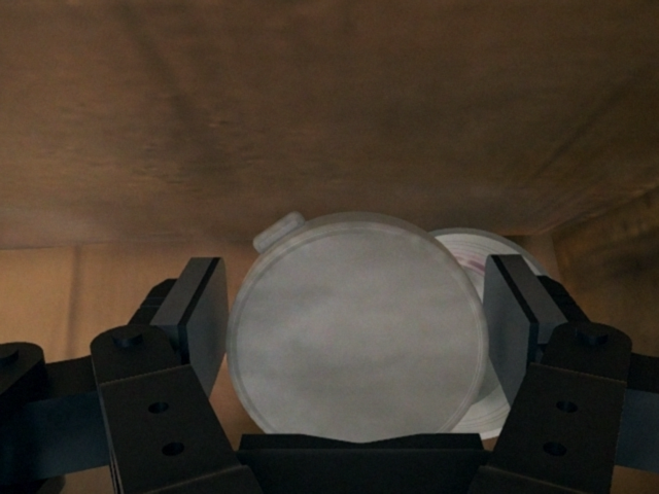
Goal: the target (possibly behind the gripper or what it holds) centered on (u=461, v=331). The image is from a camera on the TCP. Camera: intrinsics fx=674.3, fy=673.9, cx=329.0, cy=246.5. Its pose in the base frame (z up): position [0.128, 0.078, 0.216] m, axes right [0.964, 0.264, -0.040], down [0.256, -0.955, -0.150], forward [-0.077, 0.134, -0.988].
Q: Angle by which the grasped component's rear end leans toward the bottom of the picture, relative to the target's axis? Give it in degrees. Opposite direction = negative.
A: 23
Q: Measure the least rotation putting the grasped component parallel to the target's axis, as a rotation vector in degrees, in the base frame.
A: [-21, -7, 0]
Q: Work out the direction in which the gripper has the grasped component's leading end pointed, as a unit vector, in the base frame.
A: [-0.12, 0.36, -0.92]
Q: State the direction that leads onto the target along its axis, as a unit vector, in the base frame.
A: [0.00, 0.00, -1.00]
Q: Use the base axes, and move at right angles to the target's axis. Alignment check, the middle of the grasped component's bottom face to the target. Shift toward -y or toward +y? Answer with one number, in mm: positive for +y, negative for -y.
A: 6.9
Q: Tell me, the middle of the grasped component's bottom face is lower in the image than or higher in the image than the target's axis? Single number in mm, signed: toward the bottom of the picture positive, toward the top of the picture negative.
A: 0.2
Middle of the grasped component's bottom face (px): (355, 331)
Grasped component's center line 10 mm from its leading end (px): (356, 349)
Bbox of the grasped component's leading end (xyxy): [233, 210, 478, 442]
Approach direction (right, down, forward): [0.04, 0.15, 0.99]
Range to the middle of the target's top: 16.6 cm
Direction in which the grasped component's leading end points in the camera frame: [0.02, -0.24, 0.97]
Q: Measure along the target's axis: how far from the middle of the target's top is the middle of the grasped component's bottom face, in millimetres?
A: Hard to tell when looking along the axis: probably 9 to 27 mm. A side view would settle it.
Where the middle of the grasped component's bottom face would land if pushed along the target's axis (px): (355, 333)
